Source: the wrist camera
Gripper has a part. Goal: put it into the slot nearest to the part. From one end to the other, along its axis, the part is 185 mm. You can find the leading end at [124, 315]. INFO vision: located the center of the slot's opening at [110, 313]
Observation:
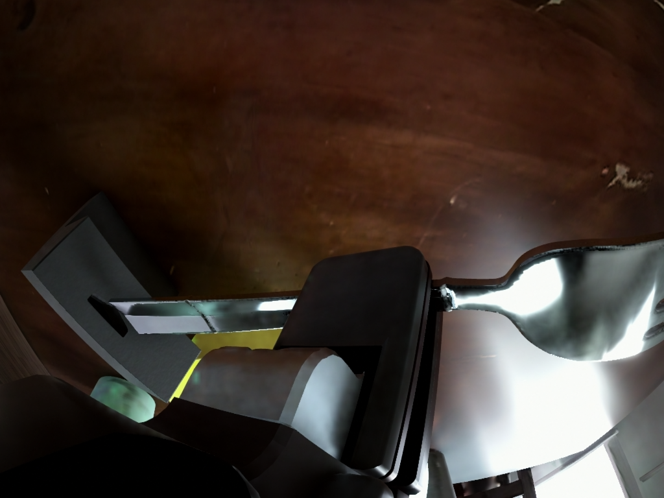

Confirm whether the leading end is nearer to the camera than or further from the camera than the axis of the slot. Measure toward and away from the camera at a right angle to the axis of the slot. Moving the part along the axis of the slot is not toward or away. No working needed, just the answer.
further
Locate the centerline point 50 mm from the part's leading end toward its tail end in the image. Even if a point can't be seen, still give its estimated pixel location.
[203, 314]
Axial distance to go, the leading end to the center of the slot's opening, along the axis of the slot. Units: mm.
7.8 mm
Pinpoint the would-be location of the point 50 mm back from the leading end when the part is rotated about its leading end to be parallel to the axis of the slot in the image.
[200, 332]
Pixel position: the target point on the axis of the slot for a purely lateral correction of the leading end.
[117, 315]
